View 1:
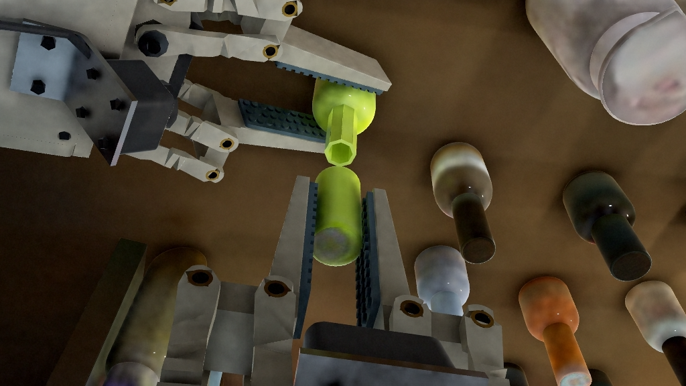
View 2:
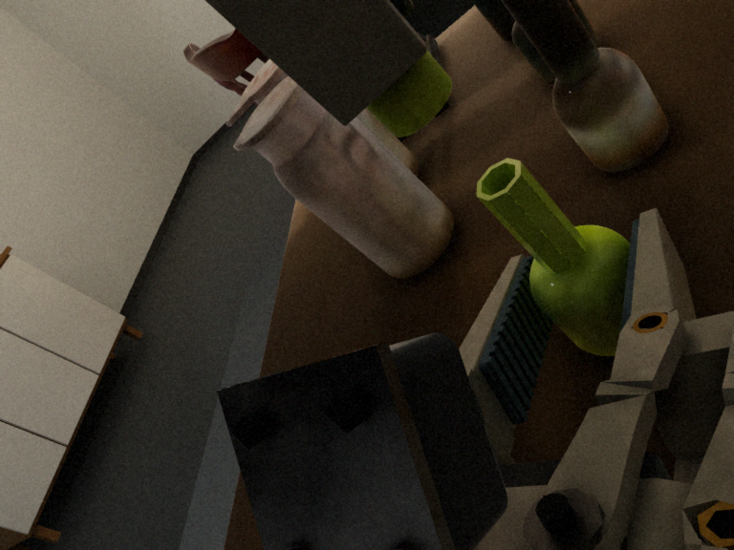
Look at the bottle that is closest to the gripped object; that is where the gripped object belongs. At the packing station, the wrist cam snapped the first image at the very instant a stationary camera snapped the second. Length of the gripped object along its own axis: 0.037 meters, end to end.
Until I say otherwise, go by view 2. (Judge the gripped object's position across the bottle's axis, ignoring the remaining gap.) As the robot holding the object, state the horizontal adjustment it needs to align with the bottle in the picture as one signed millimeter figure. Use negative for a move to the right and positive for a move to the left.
-1.8 mm
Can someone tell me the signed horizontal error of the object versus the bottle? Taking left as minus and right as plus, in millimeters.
-1.8 mm
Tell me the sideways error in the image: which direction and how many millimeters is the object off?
Left, 1.8 mm
